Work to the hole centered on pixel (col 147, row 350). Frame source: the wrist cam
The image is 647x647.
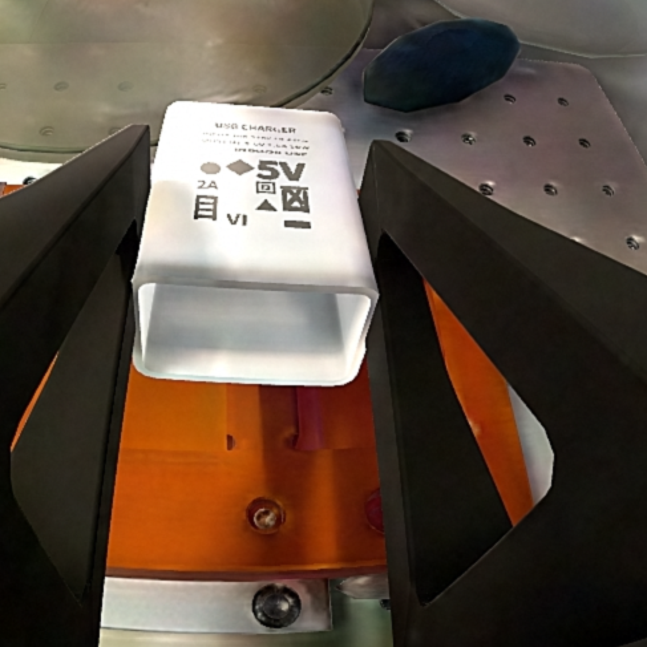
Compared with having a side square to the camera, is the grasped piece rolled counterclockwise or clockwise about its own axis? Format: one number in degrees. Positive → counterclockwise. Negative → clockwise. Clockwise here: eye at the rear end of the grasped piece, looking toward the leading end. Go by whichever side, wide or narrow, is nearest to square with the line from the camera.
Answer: 4

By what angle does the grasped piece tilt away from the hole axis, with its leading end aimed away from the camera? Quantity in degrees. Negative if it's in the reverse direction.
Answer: -9

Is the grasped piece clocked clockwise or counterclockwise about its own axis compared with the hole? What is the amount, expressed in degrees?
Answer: Clockwise, 1°

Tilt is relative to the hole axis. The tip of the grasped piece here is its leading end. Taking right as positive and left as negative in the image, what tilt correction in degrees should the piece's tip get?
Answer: 4°

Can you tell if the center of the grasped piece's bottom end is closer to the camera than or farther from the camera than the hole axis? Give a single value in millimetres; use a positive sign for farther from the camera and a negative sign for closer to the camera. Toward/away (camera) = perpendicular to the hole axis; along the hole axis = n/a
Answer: -4

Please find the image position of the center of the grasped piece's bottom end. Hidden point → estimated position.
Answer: [244, 277]

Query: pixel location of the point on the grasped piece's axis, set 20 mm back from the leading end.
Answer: [254, 190]

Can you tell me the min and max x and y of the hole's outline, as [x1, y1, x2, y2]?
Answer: [50, 261, 234, 452]

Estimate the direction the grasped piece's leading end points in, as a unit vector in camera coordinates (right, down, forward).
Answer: [-0.11, 0.80, 0.59]

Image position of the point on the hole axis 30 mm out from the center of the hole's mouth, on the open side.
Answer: [131, 274]

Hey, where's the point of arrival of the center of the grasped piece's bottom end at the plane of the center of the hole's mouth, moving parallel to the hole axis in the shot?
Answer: [241, 358]

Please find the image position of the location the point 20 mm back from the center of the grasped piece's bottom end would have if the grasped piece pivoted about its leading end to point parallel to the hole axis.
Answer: [248, 204]

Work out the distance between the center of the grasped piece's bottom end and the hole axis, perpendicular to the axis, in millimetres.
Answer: 21 mm
